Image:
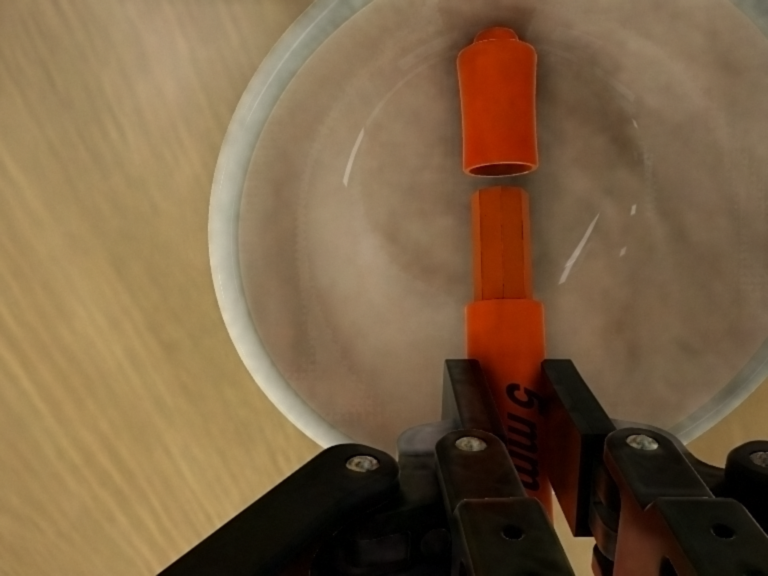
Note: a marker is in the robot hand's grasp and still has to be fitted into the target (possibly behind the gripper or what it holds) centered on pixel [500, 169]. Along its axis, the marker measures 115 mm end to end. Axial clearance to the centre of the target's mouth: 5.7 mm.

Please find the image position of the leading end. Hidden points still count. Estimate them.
(499, 195)
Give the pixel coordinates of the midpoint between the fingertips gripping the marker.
(505, 400)
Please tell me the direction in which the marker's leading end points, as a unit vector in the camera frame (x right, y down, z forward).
[0.00, -0.98, 0.22]
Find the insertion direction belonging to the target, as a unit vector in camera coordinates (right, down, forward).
[-0.03, -1.00, 0.05]
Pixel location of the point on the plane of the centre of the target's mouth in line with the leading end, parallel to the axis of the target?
(498, 171)
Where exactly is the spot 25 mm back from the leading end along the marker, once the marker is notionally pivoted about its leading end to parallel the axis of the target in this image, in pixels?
(503, 299)
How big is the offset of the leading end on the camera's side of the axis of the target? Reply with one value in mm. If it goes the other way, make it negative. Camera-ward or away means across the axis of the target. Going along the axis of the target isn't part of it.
-2.3
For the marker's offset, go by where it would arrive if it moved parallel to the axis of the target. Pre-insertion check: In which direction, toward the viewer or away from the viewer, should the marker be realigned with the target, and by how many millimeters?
Toward the viewer, 2.3 mm
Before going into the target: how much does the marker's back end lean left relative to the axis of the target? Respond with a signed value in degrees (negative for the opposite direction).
0
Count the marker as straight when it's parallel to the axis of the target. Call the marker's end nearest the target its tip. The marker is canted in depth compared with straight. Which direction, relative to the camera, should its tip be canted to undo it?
Toward the camera
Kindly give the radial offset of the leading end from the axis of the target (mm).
2.3
